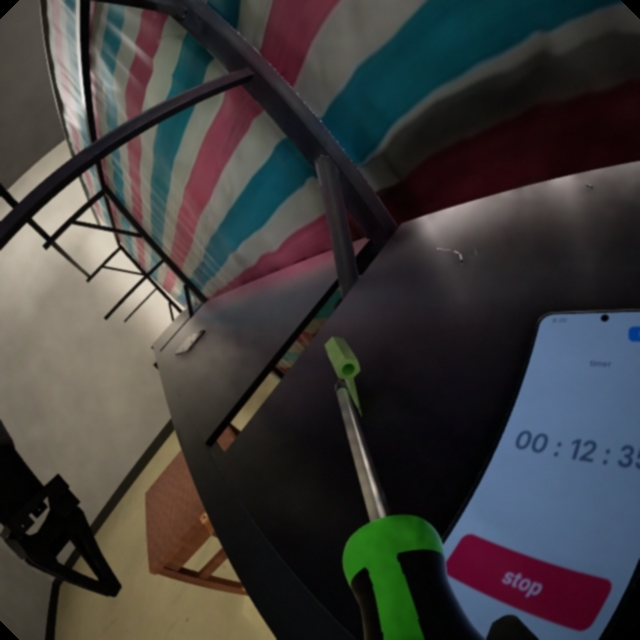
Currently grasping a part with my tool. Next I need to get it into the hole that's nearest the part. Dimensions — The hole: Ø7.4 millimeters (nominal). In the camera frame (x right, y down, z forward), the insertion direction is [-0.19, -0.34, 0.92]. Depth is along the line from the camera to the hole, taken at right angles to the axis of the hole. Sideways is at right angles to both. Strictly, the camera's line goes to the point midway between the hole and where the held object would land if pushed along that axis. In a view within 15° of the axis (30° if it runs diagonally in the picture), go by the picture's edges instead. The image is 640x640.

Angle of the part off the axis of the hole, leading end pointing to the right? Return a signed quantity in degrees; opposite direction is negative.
+3
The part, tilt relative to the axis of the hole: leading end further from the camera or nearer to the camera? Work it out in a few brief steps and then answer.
Leading end at [338, 381]
50 mm back along its center line: [352, 426]
If it were straight, that would be at [367, 442]
The difference has a component of 18.6 px nearer to the camera
At about 1.68 px/mm, that's 18.6 / 1.68 = 11.1 mm
Its back end leans asin(11.1 / 50) = 13° that way, so its leading end points further from the camera
So: Further
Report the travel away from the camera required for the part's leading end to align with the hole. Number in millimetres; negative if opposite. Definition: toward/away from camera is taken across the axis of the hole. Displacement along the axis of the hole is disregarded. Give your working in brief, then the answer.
Leading end at [338, 381], hole at [348, 369]
Gap along the axis ≈ 1.6 mm
Pushed straight in, it lands at [338, 380]
Its miss has a component of 4.8 px further from the camera
Scale that way ≈ 1.5 px/mm
Offset = 4.8 / 1.5 = 3.2 mm
So: -3.2
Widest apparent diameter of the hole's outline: 13 px
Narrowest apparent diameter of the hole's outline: 11 px
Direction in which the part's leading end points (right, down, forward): [-0.05, -0.17, 0.98]
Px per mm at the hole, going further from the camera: 1.5
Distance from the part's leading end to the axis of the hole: 8.3 mm
